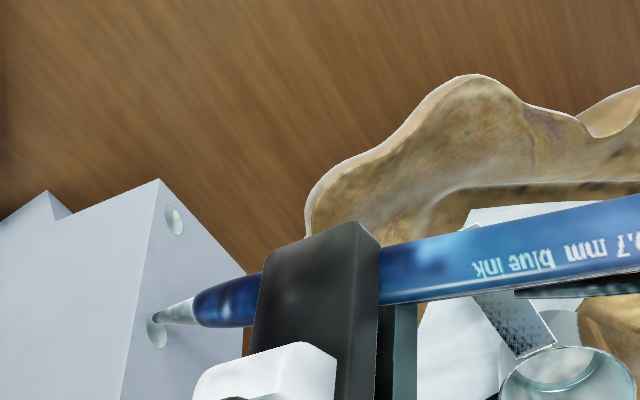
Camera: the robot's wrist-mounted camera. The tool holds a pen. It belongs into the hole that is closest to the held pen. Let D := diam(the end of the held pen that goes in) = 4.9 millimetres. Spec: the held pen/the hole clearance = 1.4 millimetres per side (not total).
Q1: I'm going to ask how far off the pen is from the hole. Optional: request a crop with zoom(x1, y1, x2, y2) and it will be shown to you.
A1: zoom(100, 160, 300, 360)
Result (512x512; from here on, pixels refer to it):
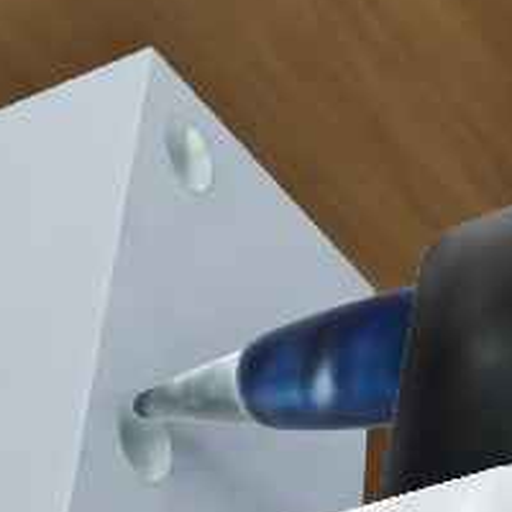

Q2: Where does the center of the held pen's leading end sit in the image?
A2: (136, 406)

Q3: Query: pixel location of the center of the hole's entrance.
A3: (145, 437)

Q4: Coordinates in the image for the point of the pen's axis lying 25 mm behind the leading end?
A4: (336, 372)

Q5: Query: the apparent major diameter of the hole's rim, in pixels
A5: 87 px

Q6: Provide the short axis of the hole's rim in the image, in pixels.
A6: 48 px

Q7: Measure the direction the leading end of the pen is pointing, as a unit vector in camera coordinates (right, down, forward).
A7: [-0.78, 0.21, 0.60]

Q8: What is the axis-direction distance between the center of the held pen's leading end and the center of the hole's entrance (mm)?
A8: 0 mm

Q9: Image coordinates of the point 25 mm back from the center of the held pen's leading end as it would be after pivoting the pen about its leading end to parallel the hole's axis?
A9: (381, 321)

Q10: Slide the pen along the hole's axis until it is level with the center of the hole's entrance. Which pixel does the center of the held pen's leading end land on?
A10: (133, 408)

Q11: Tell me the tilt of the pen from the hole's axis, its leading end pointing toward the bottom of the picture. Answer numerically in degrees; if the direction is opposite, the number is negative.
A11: -6.3

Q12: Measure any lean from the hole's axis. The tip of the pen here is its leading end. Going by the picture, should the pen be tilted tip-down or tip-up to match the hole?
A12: tip-down

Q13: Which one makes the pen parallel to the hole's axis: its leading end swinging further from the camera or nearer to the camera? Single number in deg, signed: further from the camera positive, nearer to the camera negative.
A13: -18.8

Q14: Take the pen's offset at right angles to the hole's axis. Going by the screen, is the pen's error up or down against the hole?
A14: The error is up on the screen.

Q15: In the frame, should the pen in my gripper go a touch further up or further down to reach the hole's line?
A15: down
